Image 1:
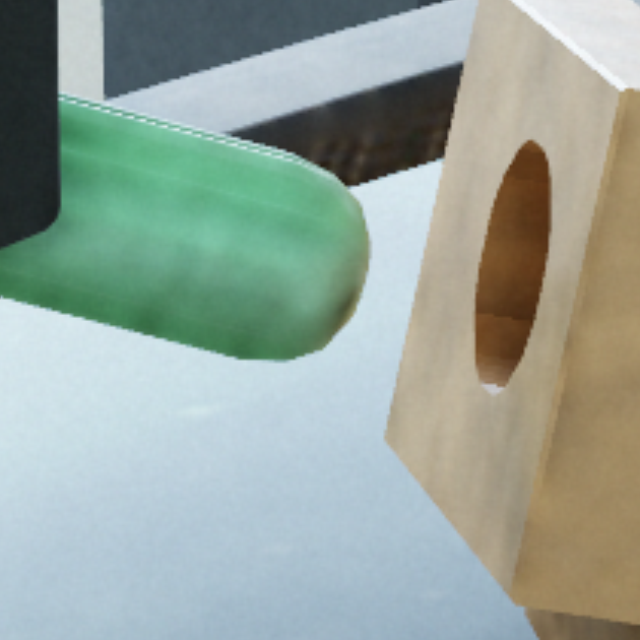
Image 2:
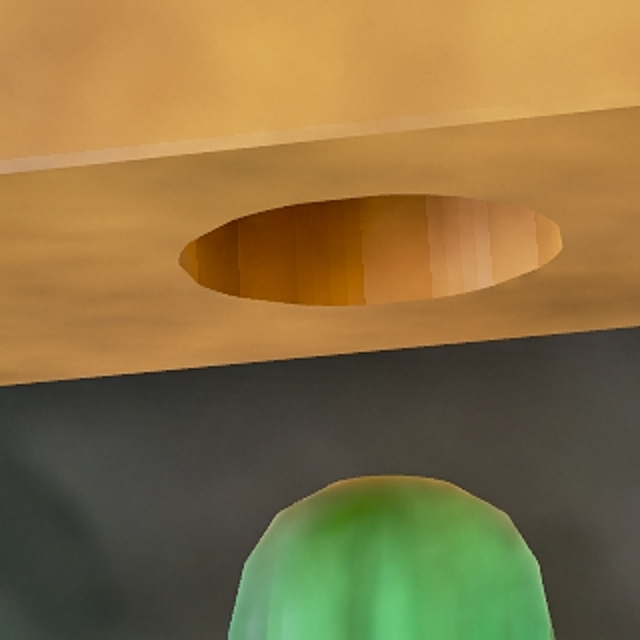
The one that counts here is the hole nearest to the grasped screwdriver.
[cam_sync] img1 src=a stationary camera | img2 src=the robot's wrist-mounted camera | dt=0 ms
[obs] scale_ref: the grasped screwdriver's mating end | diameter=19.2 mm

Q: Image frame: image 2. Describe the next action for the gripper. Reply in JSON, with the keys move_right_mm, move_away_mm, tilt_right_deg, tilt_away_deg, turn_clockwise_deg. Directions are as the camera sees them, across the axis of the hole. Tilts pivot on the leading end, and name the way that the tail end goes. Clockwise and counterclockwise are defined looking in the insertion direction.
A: {"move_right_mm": -0.3, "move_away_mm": -3.7, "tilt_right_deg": 4, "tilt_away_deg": 4, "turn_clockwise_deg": 0}
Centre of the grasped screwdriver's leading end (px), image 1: [361, 281]
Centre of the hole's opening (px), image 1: [511, 266]
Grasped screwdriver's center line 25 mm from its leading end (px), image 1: [101, 213]
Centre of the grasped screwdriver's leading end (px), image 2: [392, 484]
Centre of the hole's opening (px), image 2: [372, 255]
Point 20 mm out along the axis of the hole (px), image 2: [392, 582]
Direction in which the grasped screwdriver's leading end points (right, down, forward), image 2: [0.00, -0.93, 0.37]
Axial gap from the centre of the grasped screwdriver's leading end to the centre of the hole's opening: 14 mm
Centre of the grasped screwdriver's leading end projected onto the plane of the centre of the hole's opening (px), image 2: [378, 271]
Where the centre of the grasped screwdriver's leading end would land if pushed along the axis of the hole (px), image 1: [503, 305]
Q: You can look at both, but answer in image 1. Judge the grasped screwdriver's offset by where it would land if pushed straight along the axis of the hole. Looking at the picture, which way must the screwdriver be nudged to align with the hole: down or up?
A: Up
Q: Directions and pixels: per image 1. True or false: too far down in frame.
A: True
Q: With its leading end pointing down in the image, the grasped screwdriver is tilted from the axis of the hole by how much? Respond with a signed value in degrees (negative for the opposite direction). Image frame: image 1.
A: 5
